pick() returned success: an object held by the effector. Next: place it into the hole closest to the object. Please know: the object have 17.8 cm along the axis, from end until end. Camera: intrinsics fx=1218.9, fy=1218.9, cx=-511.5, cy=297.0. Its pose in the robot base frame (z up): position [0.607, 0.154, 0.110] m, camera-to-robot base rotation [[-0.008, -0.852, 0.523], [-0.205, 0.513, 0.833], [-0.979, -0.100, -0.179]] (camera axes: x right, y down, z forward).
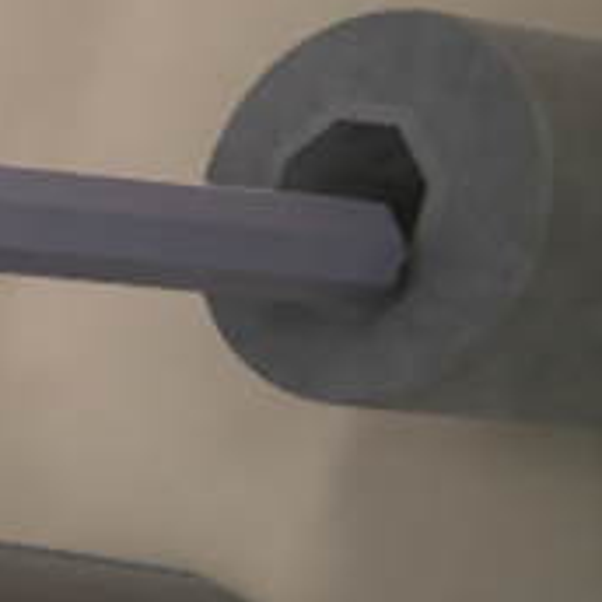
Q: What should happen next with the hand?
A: Tilt the object's back end 4° toward the viewer, pivoting on its leading end. Shift the object 2.8 mm toward the top of the picture and 4.1 mm away from the viewer. Then push it straight in.
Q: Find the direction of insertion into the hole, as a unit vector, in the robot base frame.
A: [0.00, 0.00, -1.00]
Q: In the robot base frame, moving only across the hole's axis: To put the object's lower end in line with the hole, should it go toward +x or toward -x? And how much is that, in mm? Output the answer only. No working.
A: 4.8 mm +x
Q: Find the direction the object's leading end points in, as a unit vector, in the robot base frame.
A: [-0.03, -0.07, -1.00]
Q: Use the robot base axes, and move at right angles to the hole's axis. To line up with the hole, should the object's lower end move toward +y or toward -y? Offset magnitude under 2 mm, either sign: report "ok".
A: ok
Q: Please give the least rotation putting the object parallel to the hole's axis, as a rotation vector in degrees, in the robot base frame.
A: [4, -2, 0]
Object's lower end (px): [367, 254]
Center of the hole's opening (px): [341, 207]
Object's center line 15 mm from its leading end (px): [150, 232]
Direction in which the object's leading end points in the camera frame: [0.99, 0.09, 0.10]
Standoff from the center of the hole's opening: 1.4 mm
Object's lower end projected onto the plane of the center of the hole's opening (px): [385, 256]
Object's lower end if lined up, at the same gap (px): [324, 205]
